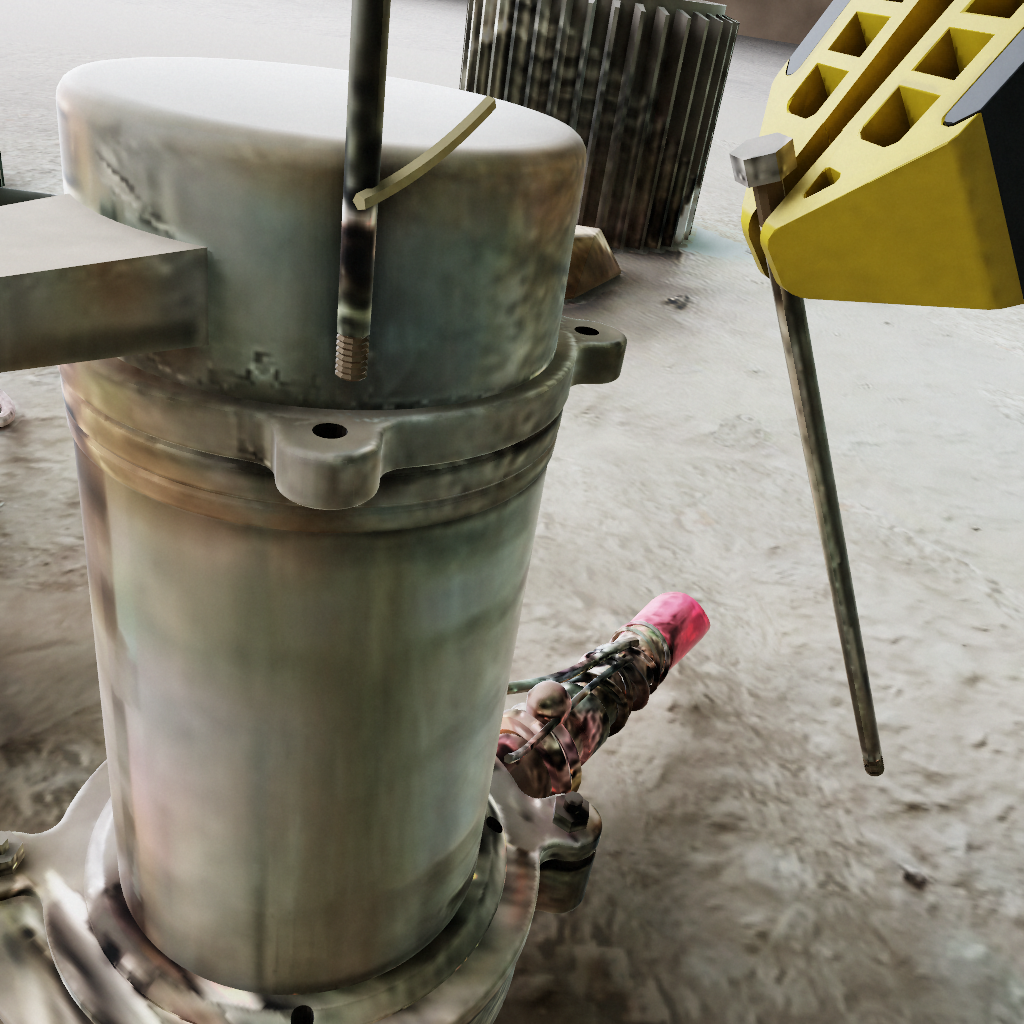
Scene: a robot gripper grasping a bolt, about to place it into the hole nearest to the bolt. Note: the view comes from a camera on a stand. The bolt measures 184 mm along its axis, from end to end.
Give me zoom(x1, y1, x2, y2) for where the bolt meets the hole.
zoom(210, 110, 580, 480)
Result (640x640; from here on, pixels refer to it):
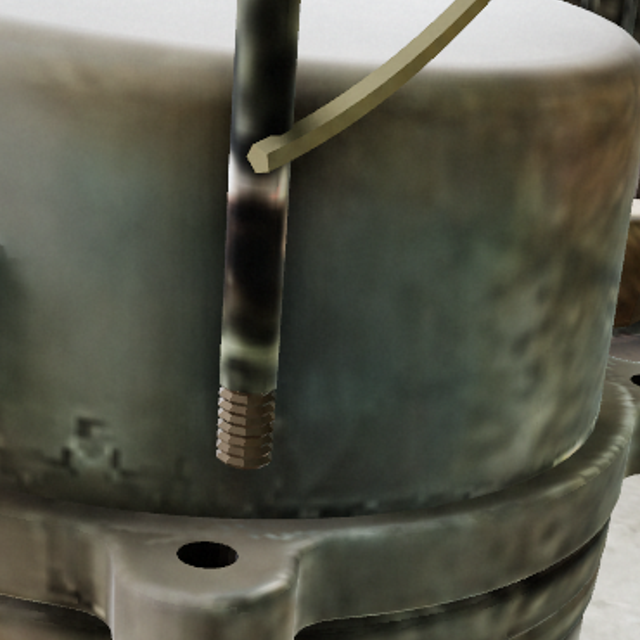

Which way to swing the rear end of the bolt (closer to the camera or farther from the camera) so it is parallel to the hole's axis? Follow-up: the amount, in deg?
closer, 0.8°

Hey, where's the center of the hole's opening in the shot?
(207, 555)

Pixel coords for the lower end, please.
(244, 460)

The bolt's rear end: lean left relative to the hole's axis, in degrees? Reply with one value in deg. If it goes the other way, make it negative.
0.1

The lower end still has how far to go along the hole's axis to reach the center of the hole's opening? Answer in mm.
10.8 mm

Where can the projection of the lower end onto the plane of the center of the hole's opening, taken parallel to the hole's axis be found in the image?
(238, 562)

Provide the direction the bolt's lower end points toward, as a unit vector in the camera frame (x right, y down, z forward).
[-0.13, 0.86, 0.50]

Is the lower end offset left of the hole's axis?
no

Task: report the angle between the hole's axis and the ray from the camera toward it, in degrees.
63.3°

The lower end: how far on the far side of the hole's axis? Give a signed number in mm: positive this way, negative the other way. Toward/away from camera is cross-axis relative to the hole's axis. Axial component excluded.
-1.2

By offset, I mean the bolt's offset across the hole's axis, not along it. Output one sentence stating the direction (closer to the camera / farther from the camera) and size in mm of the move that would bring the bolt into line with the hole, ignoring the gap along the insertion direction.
Move it 1.2 mm farther from the camera.
